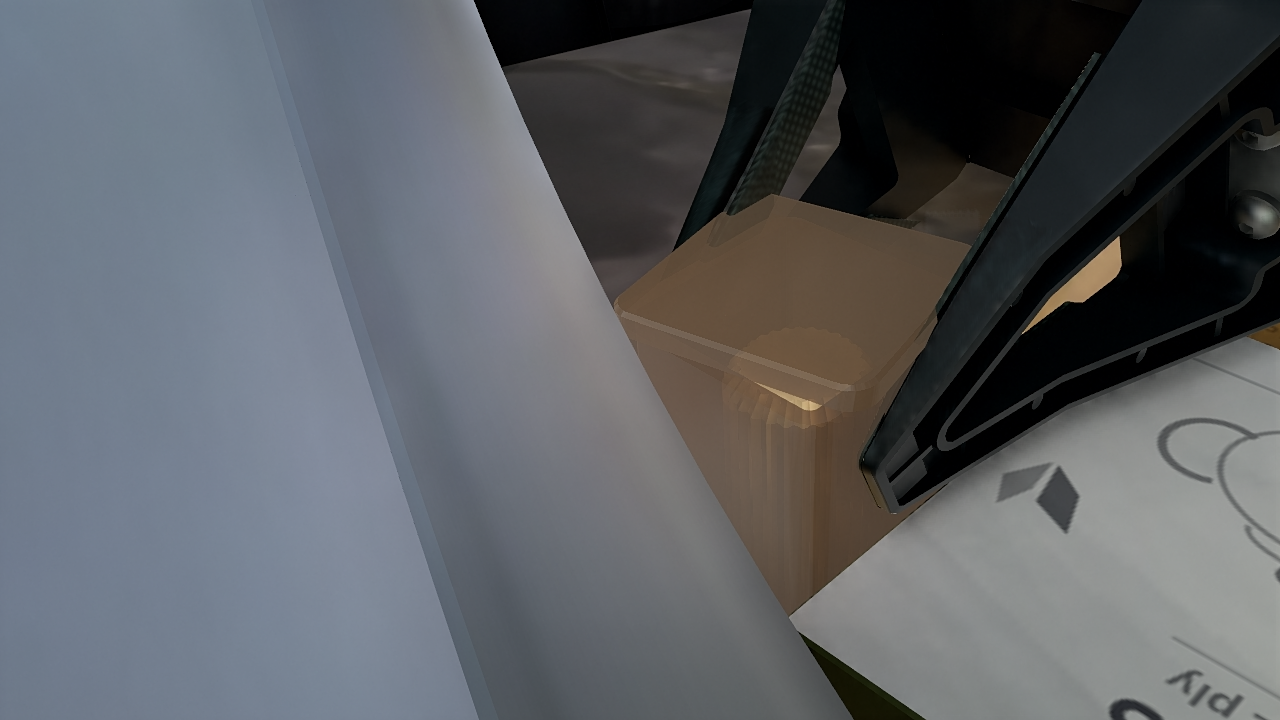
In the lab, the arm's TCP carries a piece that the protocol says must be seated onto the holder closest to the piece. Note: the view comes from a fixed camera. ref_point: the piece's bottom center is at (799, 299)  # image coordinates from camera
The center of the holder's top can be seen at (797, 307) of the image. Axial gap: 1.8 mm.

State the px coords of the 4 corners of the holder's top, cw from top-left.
(601, 314), (784, 209), (999, 300), (813, 435)
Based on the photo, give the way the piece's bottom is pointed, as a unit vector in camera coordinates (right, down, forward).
[0.07, 0.80, 0.59]
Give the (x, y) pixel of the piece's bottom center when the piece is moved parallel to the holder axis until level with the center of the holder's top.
(799, 310)
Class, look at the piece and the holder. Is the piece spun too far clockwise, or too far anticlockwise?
anticlockwise
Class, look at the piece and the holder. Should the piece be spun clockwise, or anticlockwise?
clockwise
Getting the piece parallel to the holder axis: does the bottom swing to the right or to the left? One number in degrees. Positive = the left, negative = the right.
-0.4
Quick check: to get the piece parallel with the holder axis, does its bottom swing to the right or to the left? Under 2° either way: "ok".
ok
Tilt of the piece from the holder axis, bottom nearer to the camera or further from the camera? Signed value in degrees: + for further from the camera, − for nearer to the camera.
-0.5
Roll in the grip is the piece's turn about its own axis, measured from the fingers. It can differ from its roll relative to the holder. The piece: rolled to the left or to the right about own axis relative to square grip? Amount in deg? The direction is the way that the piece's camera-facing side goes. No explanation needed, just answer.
12.5° right
